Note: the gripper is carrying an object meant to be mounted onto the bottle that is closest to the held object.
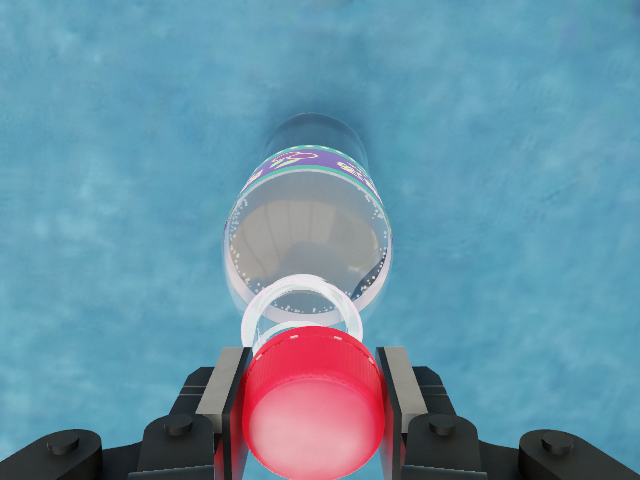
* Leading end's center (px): [313, 382]
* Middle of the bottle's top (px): [299, 365]
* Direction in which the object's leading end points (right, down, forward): [-0.01, -0.40, 0.92]
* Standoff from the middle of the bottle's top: 11 mm
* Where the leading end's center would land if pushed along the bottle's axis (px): [314, 358]
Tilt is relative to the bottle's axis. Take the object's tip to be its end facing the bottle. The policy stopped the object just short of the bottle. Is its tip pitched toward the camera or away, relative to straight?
Its tip is pitched toward the camera.
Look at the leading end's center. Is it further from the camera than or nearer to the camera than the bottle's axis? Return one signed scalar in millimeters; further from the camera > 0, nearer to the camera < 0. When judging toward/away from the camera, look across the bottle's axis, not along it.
-2
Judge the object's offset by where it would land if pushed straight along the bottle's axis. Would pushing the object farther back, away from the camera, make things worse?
No
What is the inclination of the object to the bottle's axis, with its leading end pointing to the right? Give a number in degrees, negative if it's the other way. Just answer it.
-1
